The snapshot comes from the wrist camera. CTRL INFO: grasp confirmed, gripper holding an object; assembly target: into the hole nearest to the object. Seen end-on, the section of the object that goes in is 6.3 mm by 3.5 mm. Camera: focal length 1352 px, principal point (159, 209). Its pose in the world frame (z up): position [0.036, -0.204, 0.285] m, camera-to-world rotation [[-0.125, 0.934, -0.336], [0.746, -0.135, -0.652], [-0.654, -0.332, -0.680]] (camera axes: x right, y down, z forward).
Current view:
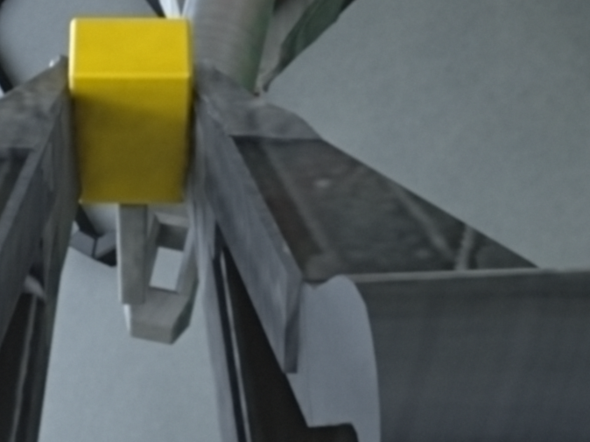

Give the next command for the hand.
Swing the object's tail end 5° closer to the camera, pivoting on its leading end. Turn it 13° clockwise, as seen from its tail end. Move the object 4.3 mm right and 6.8 mm farther from the camera. Then push it straight in.
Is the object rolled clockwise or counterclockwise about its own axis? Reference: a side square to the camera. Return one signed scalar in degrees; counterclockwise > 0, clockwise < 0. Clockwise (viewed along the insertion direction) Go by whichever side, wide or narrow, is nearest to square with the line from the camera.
-1
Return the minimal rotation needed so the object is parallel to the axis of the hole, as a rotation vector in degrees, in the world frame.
[-1, 3, -3]
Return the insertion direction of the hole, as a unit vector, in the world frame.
[0.17, -0.65, -0.74]
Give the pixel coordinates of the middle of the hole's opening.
(167, 252)
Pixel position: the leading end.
(133, 293)
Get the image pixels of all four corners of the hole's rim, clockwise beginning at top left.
(158, 216), (192, 223), (176, 289), (142, 282)
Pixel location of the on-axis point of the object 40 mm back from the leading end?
(131, 95)
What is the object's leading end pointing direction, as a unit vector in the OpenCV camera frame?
[-0.01, 0.56, 0.83]
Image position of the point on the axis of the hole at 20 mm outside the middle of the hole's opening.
(171, 174)
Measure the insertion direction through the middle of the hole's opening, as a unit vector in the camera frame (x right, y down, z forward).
[-0.02, 0.49, 0.87]
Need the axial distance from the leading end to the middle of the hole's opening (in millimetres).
1.6 mm
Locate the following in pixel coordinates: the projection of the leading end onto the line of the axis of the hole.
(167, 247)
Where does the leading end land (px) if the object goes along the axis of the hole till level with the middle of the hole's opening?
(133, 298)
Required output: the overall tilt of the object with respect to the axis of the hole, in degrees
5°
